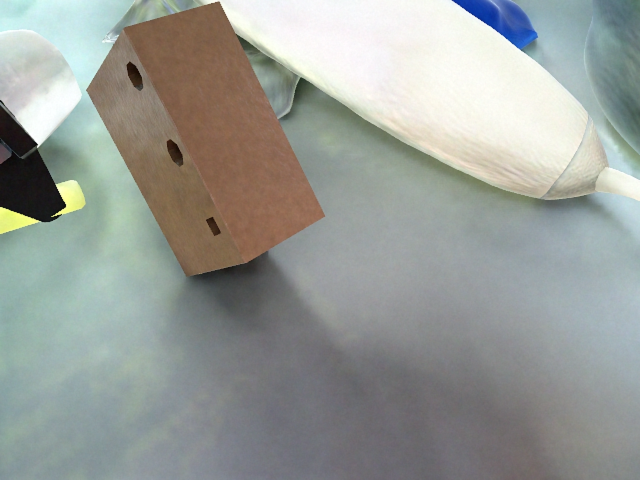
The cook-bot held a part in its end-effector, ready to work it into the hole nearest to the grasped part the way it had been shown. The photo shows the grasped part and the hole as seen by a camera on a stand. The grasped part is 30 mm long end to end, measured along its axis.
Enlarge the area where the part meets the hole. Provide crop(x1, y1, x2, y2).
crop(0, 30, 310, 340)
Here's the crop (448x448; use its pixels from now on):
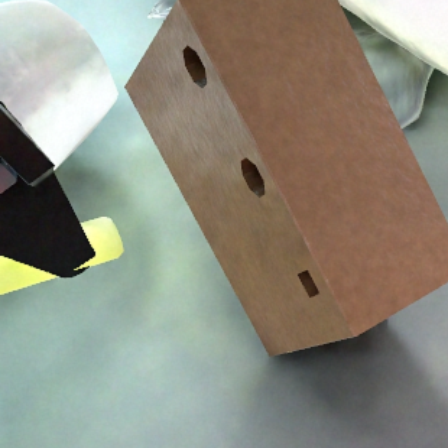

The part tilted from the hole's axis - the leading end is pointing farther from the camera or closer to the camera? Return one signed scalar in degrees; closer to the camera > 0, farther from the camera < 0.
-5

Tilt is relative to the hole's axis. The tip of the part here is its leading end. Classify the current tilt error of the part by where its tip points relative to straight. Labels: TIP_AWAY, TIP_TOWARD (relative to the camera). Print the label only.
TIP_AWAY

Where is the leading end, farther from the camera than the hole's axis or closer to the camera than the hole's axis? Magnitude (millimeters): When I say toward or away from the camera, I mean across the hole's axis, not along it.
0 mm

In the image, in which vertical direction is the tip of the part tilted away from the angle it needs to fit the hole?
Down

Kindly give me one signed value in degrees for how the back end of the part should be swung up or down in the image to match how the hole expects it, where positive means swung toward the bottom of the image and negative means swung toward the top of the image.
+6°
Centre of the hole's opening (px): (252, 177)
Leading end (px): (118, 234)
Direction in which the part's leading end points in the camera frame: [0.70, -0.34, 0.63]
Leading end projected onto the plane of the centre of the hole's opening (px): (253, 177)
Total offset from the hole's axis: 0 mm
